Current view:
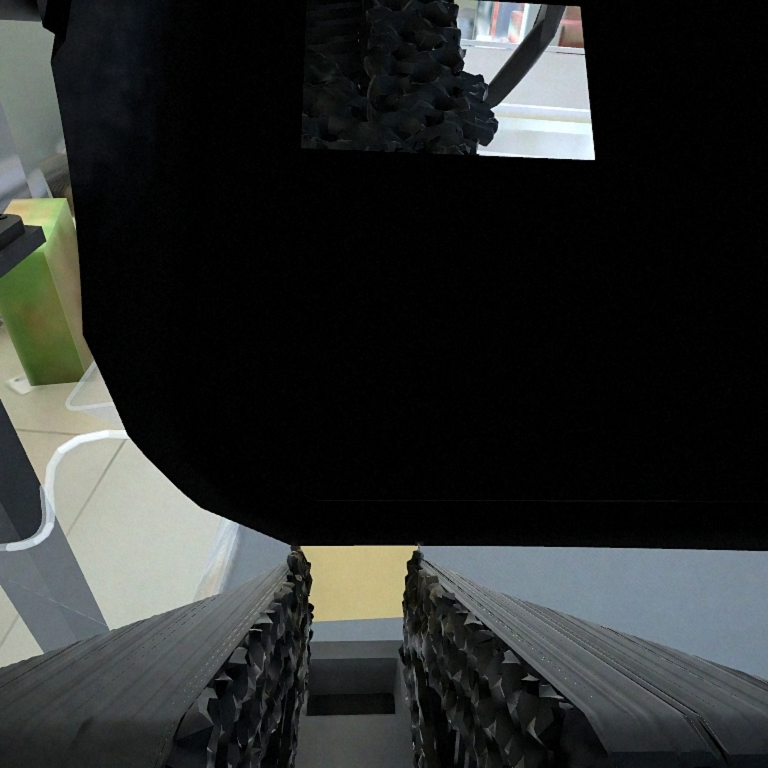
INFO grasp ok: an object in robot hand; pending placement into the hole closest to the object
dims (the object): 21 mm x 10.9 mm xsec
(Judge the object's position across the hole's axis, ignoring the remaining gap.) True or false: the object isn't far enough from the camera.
False
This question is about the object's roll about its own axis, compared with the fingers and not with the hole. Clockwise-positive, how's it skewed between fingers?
-3.1°
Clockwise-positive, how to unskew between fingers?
+3.1°
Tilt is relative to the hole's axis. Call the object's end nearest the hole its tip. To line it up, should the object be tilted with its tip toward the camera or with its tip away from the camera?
Tilt it 7.0° with its tip away from the camera.
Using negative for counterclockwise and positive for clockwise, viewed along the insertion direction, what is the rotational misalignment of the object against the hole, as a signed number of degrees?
-2.5°
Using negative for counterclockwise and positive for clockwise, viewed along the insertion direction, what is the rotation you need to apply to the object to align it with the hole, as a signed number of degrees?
+2.5°
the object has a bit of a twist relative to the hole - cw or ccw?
ccw
